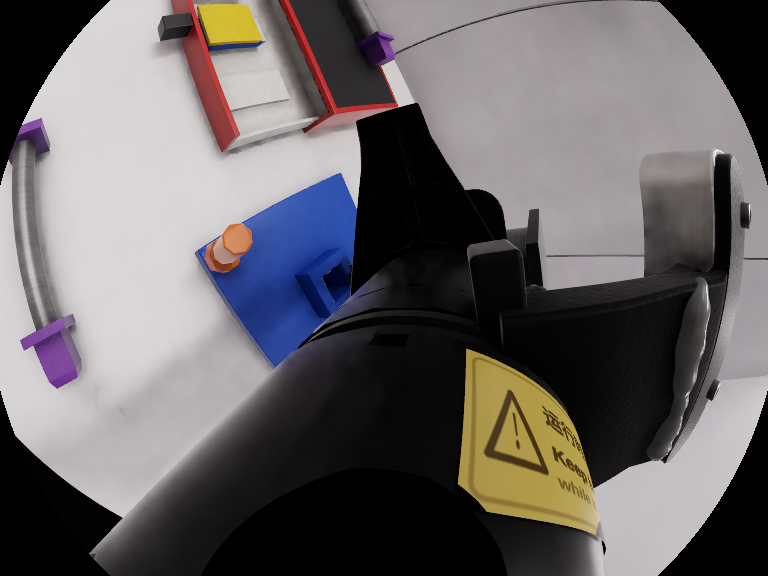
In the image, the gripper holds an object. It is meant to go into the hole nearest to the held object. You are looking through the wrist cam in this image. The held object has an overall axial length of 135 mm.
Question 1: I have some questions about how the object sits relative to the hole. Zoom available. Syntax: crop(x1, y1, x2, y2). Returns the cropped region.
crop(290, 220, 390, 320)
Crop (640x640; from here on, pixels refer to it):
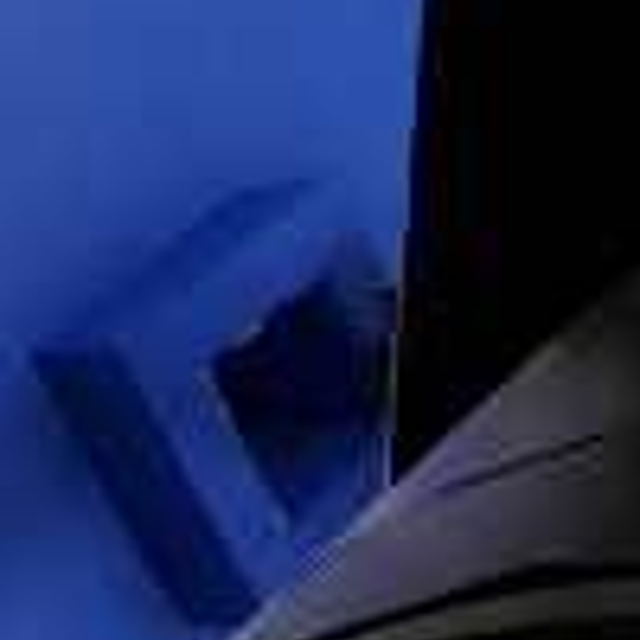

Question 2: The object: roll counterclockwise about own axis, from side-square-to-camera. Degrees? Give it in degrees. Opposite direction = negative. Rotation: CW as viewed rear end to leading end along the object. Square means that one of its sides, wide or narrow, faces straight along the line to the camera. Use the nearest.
29

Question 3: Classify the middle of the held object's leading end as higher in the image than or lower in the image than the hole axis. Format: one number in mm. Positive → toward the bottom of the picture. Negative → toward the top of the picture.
-2.1

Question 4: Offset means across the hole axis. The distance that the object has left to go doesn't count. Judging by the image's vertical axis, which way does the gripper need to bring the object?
Down

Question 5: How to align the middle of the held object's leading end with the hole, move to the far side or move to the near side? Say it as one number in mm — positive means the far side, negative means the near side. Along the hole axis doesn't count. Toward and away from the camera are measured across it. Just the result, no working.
-10.9
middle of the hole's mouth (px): (307, 398)
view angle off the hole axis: 42 degrees
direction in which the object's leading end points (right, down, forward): [-0.79, 0.04, 0.61]
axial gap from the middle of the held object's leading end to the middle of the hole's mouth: 7.6 mm
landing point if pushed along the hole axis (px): (371, 378)
